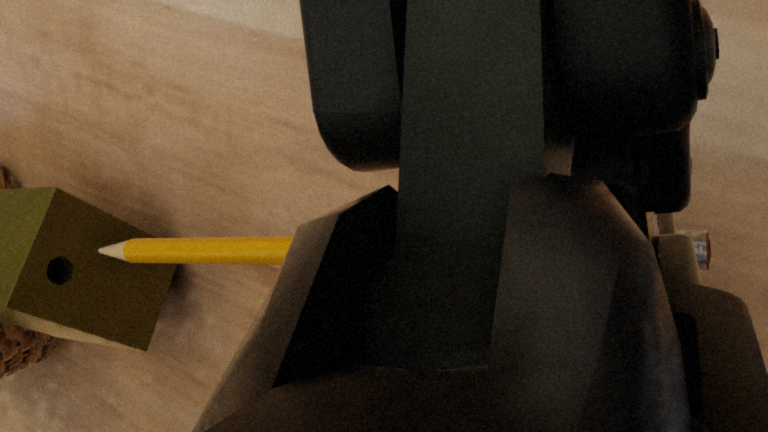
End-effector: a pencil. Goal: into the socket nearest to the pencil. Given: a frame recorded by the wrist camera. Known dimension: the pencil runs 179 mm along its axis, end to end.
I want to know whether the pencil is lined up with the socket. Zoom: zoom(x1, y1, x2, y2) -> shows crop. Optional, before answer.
zoom(30, 180, 200, 350)
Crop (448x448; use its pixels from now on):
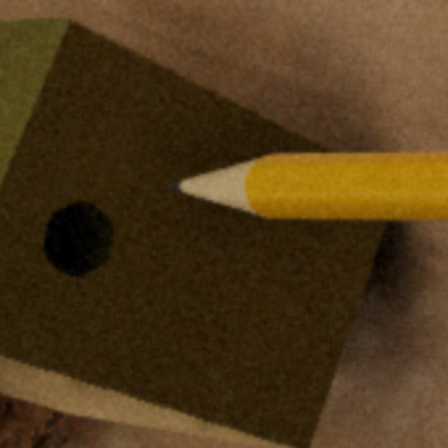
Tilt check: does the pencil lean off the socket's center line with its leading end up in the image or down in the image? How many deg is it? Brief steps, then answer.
Leading end at (169, 186)
30 mm back along its center line: (342, 186)
If it were straight, that would be at (329, 192)
The difference has a component of 6.9 px up in the image
At about 8.85 px/mm, that's 6.9 / 8.85 = 0.8 mm
Its rear end leans asin(0.8 / 30) = 2° that way, so its leading end points down in the image
So: 2° down
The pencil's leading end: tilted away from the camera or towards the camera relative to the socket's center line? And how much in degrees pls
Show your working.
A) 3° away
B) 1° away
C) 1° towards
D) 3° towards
Leading end at (169, 186)
30 mm back along its center line: (342, 186)
If it were straight, that would be at (329, 192)
The difference has a component of 13.0 px away from the camera
At about 7.32 px/mm, that's 13.0 / 7.32 = 1.8 mm
Its rear end leans asin(1.8 / 30) = 3° that way, so its leading end points towards the camera
So: D
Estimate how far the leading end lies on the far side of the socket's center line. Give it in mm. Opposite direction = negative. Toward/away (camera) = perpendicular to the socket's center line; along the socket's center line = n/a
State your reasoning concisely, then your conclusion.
Leading end at (169, 186), socket at (79, 238)
Gap along the axis ≈ 9.4 mm
Pushed straight in, it lands at (124, 184)
Its miss has a component of 40.1 px away from the camera
Scale that way ≈ 7.59 px/mm
Offset = 40.1 / 7.59 = 5.3 mm
So: 5.3
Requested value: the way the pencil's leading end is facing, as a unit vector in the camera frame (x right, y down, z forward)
[-0.87, 0.03, 0.49]
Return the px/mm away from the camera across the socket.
7.8
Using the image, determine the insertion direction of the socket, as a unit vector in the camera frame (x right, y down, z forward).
[-0.84, 0.01, 0.55]
